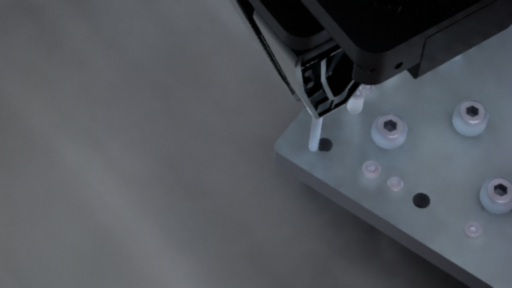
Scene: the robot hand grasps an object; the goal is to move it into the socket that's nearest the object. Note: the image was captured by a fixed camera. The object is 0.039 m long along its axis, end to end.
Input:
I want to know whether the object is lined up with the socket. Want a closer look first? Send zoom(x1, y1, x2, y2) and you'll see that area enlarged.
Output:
zoom(260, 100, 360, 200)
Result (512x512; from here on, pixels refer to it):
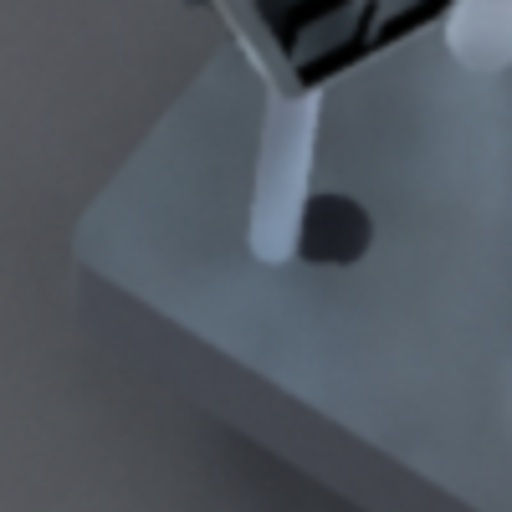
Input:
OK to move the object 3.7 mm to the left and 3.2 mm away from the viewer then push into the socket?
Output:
Not yet. That move goes the wrong way. Shift the object 3.7 mm to the right and 3.2 mm away from the viewer. Then push it straight in.
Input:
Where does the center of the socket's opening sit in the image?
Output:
(329, 230)
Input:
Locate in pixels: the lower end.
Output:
(273, 245)
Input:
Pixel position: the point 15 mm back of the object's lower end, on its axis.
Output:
(289, 128)
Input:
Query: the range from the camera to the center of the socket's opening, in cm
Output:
42.2 cm
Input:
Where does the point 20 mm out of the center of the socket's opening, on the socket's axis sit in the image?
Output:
(348, 72)
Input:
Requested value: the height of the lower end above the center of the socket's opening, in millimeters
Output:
2.3 mm
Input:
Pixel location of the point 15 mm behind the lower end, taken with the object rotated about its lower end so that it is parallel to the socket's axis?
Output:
(285, 128)
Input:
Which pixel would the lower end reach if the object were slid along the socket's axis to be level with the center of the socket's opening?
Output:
(271, 262)
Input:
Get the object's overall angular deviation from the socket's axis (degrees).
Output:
0.9°
